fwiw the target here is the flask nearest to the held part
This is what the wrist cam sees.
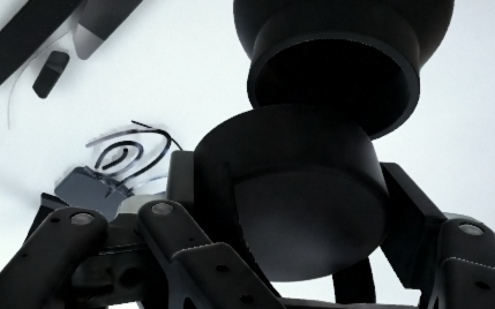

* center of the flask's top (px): [328, 95]
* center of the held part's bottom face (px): [279, 172]
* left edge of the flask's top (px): [245, 87]
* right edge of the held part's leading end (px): [374, 170]
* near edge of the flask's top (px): [340, 30]
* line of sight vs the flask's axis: 47°
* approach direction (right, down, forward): [0.24, -0.79, 0.56]
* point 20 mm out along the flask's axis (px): [323, 146]
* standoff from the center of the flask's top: 19 mm
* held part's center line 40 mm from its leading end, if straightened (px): [261, 288]
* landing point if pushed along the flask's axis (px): [286, 128]

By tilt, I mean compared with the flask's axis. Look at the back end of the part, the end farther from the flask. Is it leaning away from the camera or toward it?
Toward it

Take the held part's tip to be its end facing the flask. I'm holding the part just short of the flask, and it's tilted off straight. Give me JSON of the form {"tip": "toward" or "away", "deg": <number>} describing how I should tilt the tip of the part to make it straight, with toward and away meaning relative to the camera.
{"tip": "toward", "deg": 8}

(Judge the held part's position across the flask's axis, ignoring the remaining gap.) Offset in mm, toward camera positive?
-18 mm

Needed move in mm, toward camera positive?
18 mm
